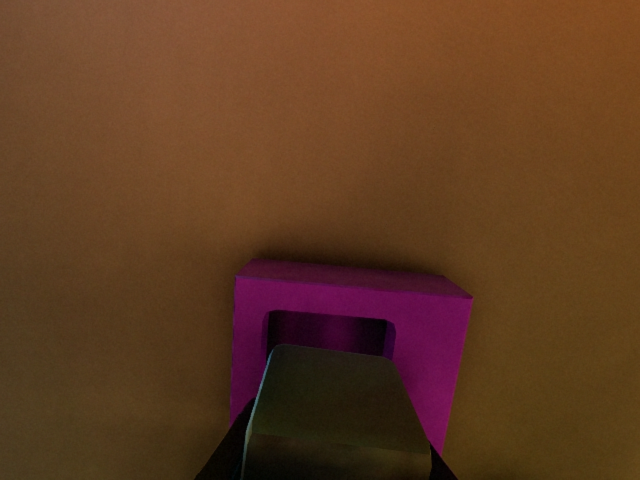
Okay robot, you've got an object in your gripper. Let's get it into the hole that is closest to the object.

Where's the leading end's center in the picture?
(325, 399)

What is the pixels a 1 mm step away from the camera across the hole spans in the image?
2.6

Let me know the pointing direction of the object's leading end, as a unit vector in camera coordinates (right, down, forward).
[0.00, -0.17, 0.98]

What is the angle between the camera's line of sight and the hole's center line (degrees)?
36.5°

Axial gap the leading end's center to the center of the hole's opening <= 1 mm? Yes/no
no

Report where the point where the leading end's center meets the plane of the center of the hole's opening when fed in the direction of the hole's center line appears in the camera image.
(325, 391)

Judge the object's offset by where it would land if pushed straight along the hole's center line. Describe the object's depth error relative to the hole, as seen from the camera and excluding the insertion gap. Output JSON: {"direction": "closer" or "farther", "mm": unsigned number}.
{"direction": "farther", "mm": 6.6}

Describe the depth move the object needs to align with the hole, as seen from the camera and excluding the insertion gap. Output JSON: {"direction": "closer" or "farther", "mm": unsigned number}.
{"direction": "closer", "mm": 6.6}

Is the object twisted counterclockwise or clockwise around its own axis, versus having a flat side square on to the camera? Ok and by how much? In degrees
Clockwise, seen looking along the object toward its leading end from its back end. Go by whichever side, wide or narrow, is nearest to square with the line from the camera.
clockwise, 9.9°

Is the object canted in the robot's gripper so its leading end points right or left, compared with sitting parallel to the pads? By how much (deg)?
left, 0.1°

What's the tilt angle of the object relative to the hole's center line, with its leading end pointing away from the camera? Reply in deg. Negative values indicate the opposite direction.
0.4

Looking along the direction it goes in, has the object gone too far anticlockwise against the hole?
No

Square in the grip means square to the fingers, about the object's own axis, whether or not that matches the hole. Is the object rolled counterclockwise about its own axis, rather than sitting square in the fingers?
no

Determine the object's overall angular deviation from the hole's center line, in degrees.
0.8°
